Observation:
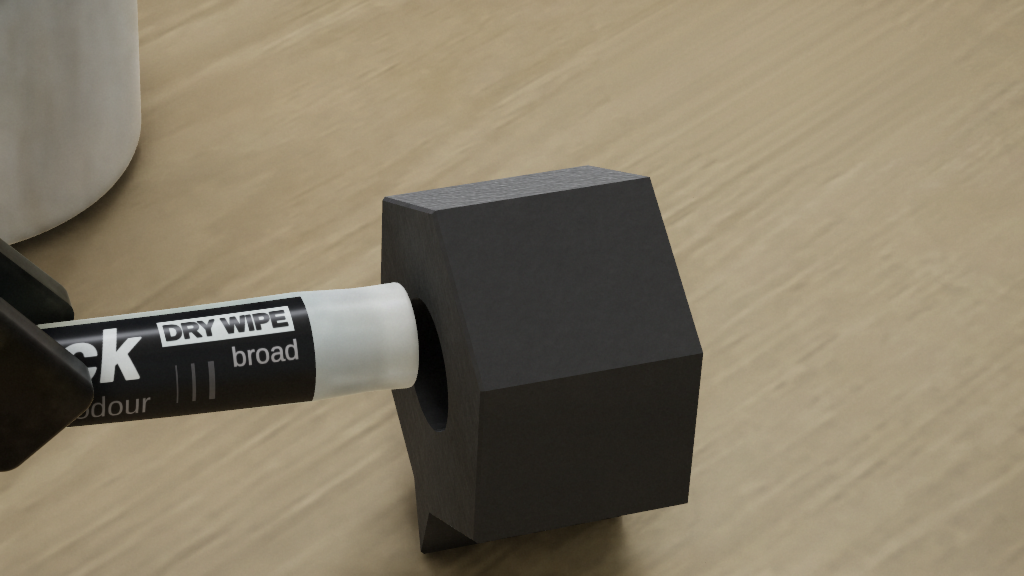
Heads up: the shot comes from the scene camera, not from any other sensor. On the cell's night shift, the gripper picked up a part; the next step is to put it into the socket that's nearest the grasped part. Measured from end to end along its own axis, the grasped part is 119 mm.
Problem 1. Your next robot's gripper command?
Tilt the part's back end 3° toward the bottom of the picture, pivoting on its leading end. Move the part 5.8 mm toward the bottom of the picture and 2.7 mm to the far side. Then guide it straight in.

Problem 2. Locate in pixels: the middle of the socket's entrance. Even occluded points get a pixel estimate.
(426, 366)

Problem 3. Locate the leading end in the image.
(404, 335)

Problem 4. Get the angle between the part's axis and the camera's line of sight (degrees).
74°

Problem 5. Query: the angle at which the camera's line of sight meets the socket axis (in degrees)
76°

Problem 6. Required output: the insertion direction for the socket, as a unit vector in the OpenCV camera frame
[0.95, -0.16, 0.28]

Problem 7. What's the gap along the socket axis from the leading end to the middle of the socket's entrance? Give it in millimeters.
3.7 mm

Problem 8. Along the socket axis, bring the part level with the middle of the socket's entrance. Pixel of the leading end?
(424, 332)

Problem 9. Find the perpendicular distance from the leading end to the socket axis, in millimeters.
6.4 mm
